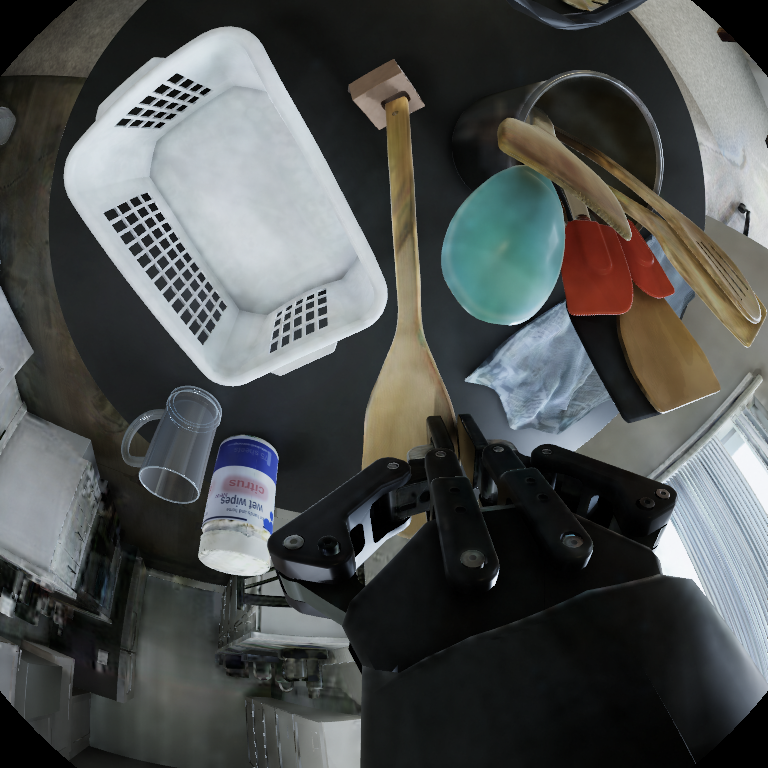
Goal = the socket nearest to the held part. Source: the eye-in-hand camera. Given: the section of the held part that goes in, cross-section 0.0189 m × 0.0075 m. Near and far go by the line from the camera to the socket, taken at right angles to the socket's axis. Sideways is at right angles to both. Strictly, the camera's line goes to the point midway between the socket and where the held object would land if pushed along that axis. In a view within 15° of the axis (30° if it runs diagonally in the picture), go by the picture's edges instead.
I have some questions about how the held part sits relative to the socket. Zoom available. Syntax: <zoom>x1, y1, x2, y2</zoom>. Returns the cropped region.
<zoom>340, 70, 440, 170</zoom>
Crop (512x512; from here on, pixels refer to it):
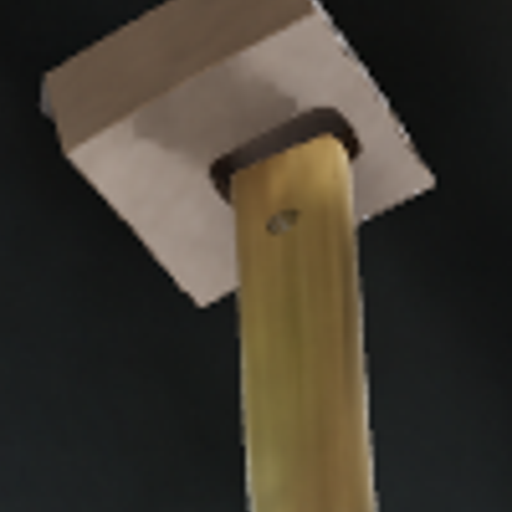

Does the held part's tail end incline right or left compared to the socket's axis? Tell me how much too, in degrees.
11° left

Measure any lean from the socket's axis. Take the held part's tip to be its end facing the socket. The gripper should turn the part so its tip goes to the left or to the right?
So the tip goes to the left.

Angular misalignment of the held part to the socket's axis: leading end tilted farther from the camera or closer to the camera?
Closer

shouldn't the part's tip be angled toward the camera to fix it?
no
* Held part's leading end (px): (289, 162)
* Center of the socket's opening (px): (285, 160)
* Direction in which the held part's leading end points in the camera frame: [-0.01, -1.00, 0.09]
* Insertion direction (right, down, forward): [-0.15, -0.95, 0.28]
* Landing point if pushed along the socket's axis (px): (287, 157)
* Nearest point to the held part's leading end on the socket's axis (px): (287, 165)
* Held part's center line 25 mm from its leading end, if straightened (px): (319, 229)
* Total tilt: 14°
